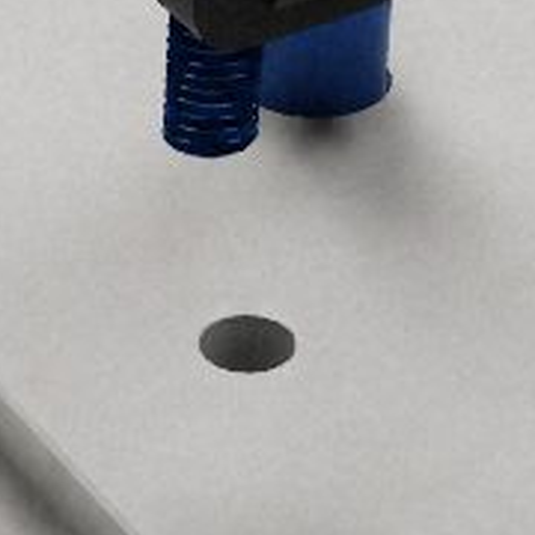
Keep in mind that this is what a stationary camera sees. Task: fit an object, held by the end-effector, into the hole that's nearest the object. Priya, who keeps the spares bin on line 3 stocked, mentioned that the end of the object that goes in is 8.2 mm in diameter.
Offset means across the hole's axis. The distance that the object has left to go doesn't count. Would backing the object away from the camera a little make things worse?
No
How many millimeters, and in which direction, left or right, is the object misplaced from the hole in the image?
4 mm, left
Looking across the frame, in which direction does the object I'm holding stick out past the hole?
To the left.
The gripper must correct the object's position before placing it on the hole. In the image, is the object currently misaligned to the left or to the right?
To the left
